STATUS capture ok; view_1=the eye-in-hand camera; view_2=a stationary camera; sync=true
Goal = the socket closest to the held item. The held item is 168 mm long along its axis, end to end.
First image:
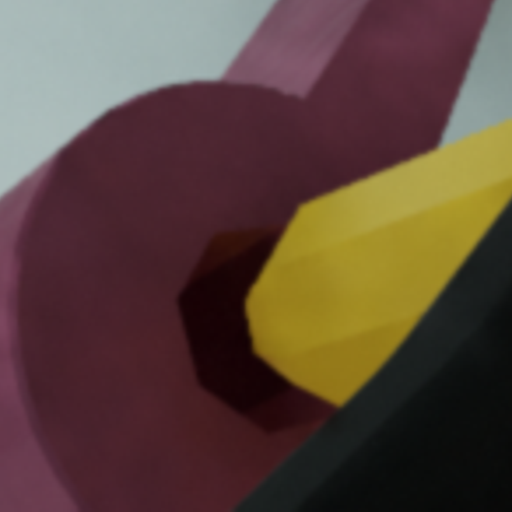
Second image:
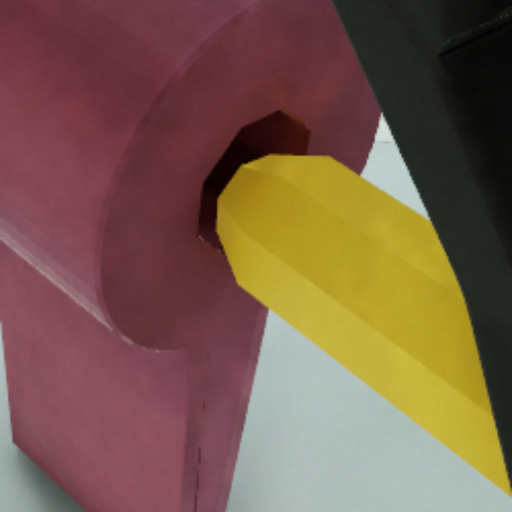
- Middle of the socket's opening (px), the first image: (276, 324)
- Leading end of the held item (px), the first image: (299, 318)
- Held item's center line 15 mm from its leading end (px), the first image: (401, 283)
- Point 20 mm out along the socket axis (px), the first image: (404, 252)
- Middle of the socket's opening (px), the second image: (255, 182)
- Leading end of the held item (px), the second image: (252, 199)
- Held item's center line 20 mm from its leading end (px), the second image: (367, 280)
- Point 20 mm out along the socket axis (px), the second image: (379, 265)
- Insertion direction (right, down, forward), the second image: [-0.71, -0.53, 0.46]
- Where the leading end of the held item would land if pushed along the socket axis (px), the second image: (246, 195)
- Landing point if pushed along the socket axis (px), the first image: (293, 321)

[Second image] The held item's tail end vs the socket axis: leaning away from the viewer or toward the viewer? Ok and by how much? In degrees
7° toward

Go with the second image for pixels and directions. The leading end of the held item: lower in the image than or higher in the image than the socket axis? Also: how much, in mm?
2 mm lower

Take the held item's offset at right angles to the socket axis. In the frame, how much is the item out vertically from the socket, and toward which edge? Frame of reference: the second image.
2 mm, toward the bottom edge

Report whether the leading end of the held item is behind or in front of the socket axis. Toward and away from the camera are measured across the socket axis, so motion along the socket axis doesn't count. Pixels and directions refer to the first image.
Behind

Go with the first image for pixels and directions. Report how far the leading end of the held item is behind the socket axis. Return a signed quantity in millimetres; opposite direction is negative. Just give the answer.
2

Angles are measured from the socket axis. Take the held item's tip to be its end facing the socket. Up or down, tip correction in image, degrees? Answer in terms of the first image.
Down 7°
